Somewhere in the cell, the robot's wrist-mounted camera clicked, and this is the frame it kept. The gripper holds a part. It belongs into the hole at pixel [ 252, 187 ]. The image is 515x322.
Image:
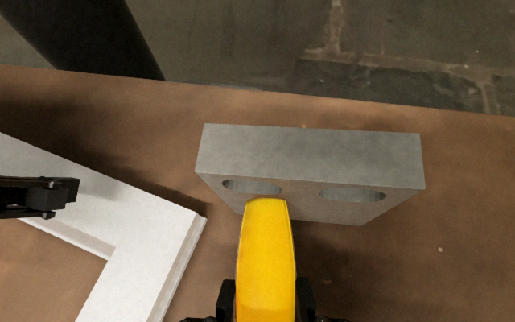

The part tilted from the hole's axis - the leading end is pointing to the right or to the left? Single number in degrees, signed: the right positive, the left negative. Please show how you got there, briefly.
Leading end at (266, 199)
50 mm back along its center line: (265, 291)
If it were straight, that would be at (256, 290)
The difference has a component of 8.5 px to the right
At about 1.89 px/mm, that's 8.5 / 1.89 = 4.5 mm
Its rear end leans asin(4.5 / 50) = 5° that way, so its leading end points to the left
Answer: -5

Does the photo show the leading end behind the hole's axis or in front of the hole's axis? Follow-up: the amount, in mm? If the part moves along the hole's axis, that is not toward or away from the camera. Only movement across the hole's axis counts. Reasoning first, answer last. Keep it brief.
Leading end at (266, 199), hole at (252, 187)
Gap along the axis ≈ 1.0 mm
Pushed straight in, it lands at (266, 197)
Its miss has a component of 8.2 px away from the viewer
Scale that way ≈ 0.43 px/mm
Offset = 8.2 / 0.43 = 19.1 mm
Answer: 19.1 mm behind

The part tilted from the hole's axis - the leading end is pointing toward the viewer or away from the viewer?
Away
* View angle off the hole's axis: 75 degrees
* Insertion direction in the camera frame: [0.11, -0.93, 0.35]
